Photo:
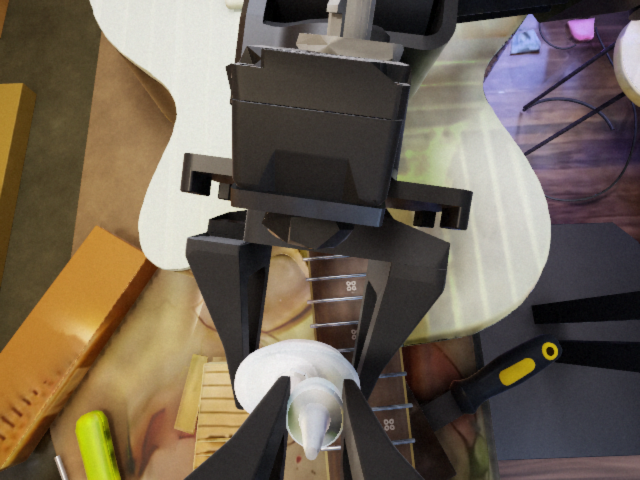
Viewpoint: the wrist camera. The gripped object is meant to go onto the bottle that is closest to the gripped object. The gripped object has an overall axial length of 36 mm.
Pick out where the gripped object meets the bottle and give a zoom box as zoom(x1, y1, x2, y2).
zoom(230, 310, 400, 480)
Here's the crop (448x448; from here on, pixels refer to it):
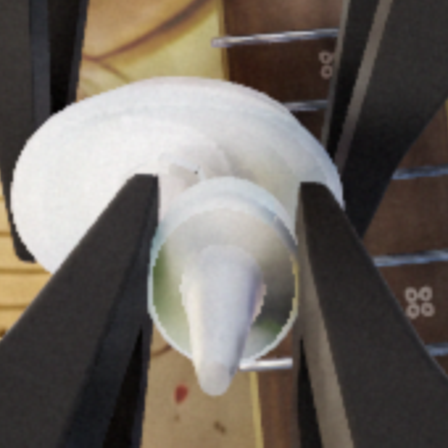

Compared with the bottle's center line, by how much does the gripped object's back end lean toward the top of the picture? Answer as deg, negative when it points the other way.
-4

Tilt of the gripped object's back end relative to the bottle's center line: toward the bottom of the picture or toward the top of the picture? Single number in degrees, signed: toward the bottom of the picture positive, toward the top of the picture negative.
+4

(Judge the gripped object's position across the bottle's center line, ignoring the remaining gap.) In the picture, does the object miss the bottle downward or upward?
It misses downward in the picture.

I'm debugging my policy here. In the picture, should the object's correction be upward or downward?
Upward
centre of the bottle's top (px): (161, 214)
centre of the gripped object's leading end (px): (225, 254)
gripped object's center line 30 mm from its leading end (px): (217, 352)
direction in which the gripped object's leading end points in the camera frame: [0.01, 0.19, 0.98]

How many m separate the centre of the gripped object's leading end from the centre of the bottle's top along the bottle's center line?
Unclear from nearly end-on: probably 0.000 to 0.013 m. A side view would help.
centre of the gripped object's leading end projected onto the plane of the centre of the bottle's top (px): (226, 247)
